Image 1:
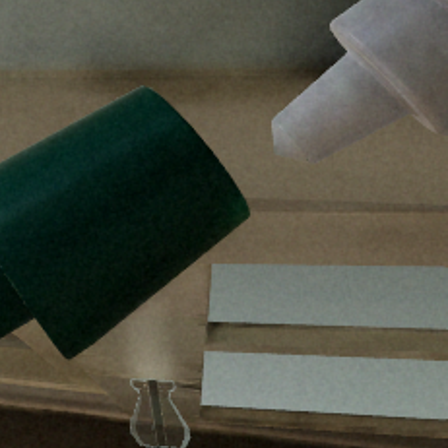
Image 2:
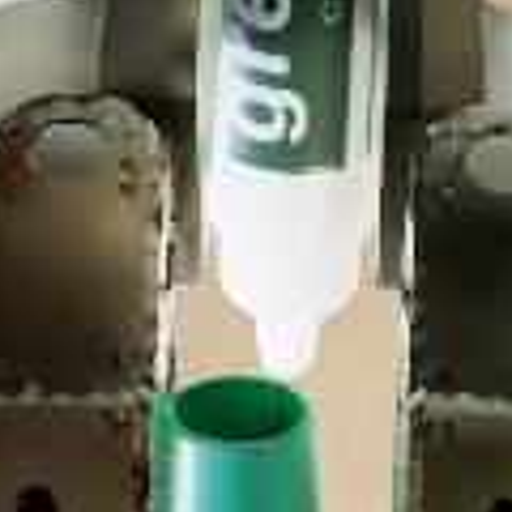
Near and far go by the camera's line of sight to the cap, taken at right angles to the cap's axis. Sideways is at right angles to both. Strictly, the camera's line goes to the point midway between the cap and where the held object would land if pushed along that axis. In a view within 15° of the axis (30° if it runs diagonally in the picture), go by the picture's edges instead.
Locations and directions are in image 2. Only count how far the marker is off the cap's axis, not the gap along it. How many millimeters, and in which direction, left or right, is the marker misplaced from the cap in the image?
5 mm, right
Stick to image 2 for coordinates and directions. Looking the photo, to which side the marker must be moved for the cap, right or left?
Left
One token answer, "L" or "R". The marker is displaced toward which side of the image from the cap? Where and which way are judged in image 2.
R
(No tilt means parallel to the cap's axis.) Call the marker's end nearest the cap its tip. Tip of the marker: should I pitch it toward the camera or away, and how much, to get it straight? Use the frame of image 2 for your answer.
Toward, 13.1°
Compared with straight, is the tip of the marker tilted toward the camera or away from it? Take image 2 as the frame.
The tip is tilted 13.1° away from the camera.
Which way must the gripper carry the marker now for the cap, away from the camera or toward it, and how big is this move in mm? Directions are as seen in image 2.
Away from the camera, 2 mm.
